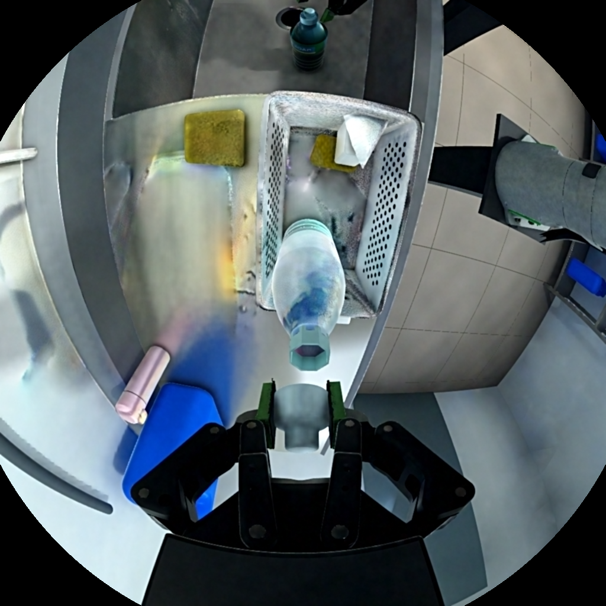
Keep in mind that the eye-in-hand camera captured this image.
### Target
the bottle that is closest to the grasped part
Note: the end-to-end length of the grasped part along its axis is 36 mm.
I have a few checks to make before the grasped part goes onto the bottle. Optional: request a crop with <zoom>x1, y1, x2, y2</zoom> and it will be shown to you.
<zoom>250, 330, 410, 490</zoom>
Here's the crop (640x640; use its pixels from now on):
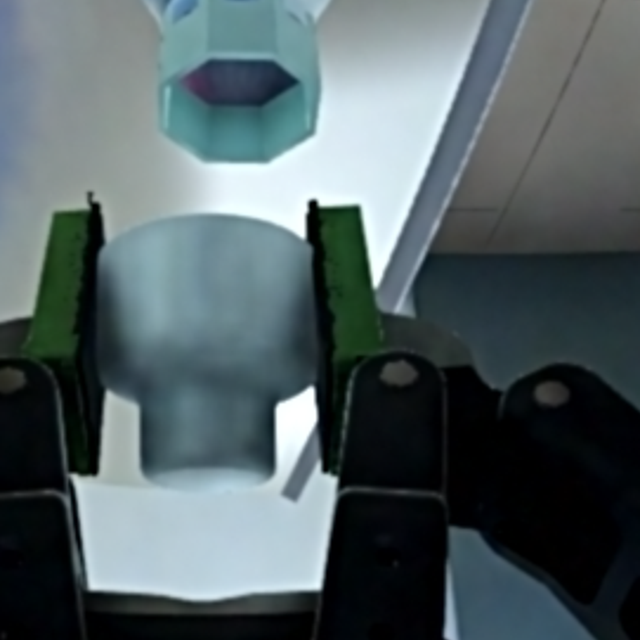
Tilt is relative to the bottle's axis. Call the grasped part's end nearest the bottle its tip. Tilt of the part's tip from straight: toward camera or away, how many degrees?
Toward, 8°
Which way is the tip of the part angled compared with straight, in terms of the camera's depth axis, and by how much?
Toward the camera, 8°
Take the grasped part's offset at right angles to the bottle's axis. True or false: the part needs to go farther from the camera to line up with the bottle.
False
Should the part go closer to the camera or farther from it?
Closer
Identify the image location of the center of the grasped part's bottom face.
(207, 261)
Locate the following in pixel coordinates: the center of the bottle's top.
(238, 111)
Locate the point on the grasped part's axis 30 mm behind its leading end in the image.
(208, 442)
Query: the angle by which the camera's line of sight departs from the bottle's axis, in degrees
46°
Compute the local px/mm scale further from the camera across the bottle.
4.1
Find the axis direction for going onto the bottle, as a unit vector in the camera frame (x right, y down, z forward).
[0.01, -0.54, 0.84]
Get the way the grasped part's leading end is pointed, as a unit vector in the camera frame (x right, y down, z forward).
[-0.01, -0.66, 0.75]
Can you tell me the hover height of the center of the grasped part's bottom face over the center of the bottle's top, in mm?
25 mm
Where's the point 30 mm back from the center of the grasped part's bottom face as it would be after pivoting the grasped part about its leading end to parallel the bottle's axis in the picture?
(204, 432)
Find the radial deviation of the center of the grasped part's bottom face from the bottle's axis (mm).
10 mm
